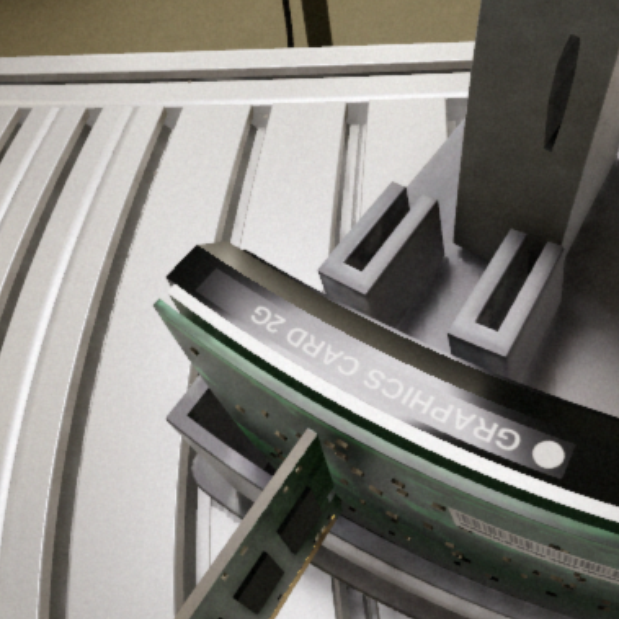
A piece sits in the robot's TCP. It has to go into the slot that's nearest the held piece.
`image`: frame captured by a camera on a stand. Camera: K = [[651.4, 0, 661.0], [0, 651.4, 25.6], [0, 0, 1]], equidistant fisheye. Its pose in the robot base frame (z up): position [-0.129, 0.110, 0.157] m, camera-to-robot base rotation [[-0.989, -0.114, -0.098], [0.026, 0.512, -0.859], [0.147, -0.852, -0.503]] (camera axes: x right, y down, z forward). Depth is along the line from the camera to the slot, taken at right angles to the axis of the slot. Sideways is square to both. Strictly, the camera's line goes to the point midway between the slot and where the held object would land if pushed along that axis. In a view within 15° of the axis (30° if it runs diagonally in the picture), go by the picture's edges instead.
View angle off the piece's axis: 76°
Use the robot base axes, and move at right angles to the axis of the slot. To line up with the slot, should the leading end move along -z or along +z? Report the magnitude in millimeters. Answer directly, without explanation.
+z, 7.9 mm
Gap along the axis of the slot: 86.2 mm
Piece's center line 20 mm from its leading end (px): (255, 584)
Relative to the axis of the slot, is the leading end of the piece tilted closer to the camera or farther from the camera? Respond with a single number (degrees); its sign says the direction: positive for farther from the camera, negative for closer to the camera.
5
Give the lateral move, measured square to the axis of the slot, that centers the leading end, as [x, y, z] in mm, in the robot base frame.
[-0.6, 0.2, 7.9]
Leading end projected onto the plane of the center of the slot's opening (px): (554, 124)
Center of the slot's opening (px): (559, 96)
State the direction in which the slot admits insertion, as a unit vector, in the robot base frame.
[-0.28, -0.96, 0.00]
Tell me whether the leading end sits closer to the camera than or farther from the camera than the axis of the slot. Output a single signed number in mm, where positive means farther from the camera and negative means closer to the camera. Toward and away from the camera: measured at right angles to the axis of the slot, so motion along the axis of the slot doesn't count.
7.5
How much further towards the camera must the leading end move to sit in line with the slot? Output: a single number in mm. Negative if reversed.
7.5
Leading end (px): (327, 475)
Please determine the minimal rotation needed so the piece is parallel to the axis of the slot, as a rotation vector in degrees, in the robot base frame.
[-5, 1, -1]
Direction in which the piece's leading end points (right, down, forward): [0.23, -0.39, 0.89]
